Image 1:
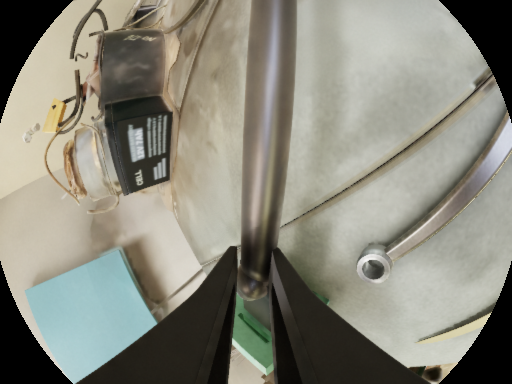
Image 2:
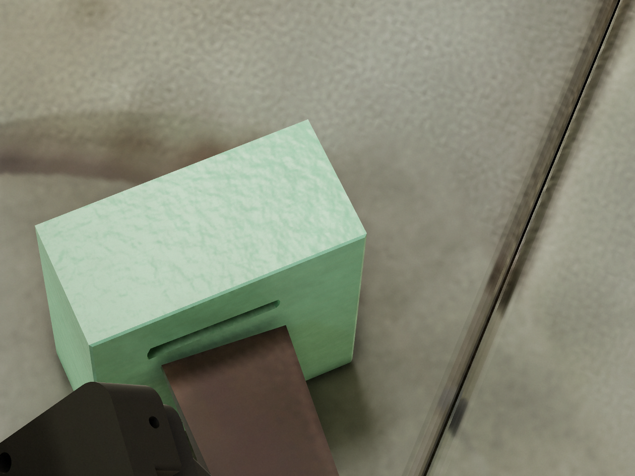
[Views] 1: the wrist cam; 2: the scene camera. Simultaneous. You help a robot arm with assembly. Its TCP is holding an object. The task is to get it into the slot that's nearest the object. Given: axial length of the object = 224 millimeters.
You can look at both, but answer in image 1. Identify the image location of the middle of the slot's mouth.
x=253, y=327
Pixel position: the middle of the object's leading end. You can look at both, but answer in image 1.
x=258, y=320
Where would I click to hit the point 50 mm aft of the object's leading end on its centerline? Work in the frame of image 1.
x=261, y=281
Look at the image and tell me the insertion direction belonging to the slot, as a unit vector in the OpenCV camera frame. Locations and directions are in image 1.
[0.07, 0.92, 0.39]
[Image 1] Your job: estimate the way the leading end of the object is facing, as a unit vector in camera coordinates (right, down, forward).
[-0.03, 0.91, 0.41]
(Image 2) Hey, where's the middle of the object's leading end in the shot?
x=223, y=345
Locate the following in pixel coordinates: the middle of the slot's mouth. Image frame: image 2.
x=213, y=328
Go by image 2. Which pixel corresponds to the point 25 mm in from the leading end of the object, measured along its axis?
x=260, y=443
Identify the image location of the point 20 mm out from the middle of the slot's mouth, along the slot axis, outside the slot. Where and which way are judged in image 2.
x=249, y=402
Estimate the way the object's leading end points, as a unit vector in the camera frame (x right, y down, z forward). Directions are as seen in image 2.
[-0.35, -0.87, 0.34]
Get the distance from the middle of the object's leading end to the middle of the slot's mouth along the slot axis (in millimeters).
2.5 mm
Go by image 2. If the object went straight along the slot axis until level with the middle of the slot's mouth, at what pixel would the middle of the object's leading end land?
x=219, y=336
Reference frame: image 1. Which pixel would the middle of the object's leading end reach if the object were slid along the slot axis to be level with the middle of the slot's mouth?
x=258, y=321
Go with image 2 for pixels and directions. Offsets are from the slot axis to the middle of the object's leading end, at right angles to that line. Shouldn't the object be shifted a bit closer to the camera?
Yes
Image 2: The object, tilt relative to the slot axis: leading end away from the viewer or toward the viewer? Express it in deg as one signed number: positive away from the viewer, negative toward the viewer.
-3
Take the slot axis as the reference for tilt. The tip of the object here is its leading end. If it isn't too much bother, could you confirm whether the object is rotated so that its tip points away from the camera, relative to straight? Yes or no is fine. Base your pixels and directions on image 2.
No
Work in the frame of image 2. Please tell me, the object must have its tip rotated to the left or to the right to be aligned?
To the left.
